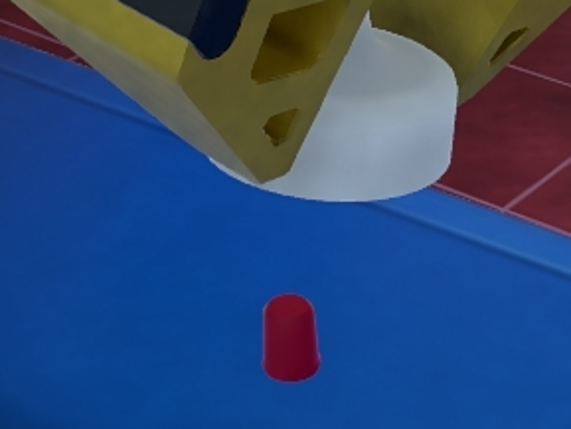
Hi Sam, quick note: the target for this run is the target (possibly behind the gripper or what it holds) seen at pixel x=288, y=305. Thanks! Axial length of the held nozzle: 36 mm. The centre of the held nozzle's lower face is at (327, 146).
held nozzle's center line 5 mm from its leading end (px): (329, 109)
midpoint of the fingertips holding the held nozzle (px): (325, 129)
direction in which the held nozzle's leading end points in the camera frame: [-0.13, 0.81, 0.58]
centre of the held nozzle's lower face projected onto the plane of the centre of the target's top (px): (332, 307)
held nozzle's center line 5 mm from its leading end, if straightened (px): (325, 110)
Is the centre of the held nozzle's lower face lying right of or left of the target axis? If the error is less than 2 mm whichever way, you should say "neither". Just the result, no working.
right
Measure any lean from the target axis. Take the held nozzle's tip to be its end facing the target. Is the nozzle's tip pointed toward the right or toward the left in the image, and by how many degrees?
Toward the left, 5°
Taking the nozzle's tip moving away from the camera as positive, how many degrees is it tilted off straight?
-4°
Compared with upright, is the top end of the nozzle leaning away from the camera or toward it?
away
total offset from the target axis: 6 mm
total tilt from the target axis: 6°
